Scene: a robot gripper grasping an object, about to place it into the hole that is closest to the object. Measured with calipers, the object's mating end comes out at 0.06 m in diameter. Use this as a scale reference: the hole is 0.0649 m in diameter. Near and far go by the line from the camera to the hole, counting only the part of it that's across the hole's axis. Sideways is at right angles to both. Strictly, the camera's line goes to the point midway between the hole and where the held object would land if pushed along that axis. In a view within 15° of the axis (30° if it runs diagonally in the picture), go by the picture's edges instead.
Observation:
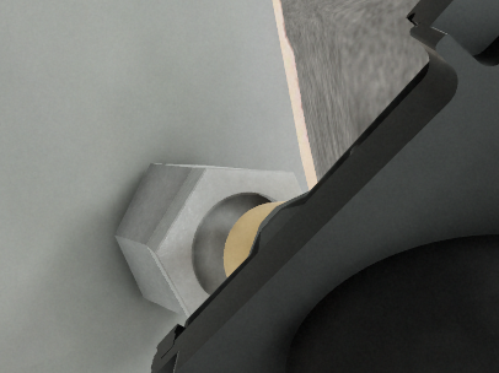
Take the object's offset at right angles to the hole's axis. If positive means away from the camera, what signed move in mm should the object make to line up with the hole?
-11.2 mm
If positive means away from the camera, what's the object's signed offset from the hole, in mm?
+11.2 mm
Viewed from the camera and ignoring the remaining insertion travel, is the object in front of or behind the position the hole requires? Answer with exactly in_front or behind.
behind
